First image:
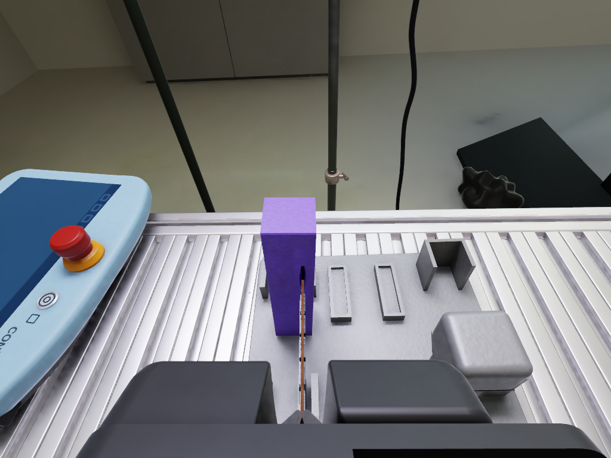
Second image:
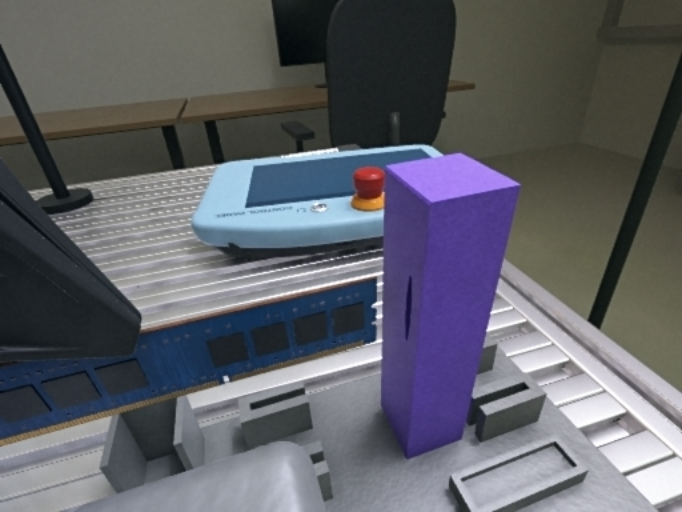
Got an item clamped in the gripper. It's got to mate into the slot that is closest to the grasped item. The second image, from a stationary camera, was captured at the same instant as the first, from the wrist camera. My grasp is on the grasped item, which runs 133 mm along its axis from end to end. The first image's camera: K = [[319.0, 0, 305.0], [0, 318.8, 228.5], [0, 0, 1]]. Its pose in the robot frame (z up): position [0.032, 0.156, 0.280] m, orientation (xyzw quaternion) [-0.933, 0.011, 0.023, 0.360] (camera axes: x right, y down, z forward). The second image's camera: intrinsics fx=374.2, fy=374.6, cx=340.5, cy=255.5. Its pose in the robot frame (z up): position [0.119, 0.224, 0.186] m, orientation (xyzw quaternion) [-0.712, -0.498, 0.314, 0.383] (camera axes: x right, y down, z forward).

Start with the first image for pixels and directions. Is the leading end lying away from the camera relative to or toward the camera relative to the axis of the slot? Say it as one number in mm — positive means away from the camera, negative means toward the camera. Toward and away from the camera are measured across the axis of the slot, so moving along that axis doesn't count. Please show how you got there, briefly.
The first image: leading end at (302, 293), slot at (302, 279)
The second image: leading end at (376, 310), slot at (408, 309)
Let g be the gap along the axis, d the offset away from the first image's camera, and s the offset to the right in the first image
s ≈ 0.2 mm
In the first image it looks 8.6 mm out along the axis: 0.84 g + 0.55 d = 8.6
In the second image it looks -2.6 mm across the axis (down is positive): 0.7 d + 0.72 s = -2.6
Solving: g = 12.8 mm, d = -3.9 mm
=> -3.9
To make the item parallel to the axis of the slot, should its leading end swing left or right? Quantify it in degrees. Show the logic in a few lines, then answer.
Leading end at (302, 293)
50 mm back along its center line: (302, 374)
If it were straight, that would be at (302, 374)
The difference has a component of 0.2 px left
At about 1.87 px/mm, that's 0.2 / 1.87 = 0.1 mm
Its rear end leans asin(0.1 / 50) = 0° that way
=> 0°
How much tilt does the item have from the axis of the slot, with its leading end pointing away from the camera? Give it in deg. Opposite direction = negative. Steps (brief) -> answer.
Leading end at (302, 293)
50 mm back along its center line: (302, 374)
If it were straight, that would be at (302, 374)
The difference has a component of 0.2 px toward the camera
At about 0.62 px/mm, that's 0.2 / 0.62 = 0.3 mm
Its rear end leans asin(0.3 / 50) = 0° that way
=> 0
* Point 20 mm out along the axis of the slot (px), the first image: (302, 306)
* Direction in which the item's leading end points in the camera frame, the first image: [0.00, -0.74, 0.68]
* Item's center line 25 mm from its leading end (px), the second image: (307, 328)
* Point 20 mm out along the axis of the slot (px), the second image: (357, 323)
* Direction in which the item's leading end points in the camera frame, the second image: [0.95, -0.20, 0.23]
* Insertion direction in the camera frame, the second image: [0.95, -0.21, 0.23]
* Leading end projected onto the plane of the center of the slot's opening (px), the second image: (409, 301)
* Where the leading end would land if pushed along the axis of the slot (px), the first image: (302, 276)
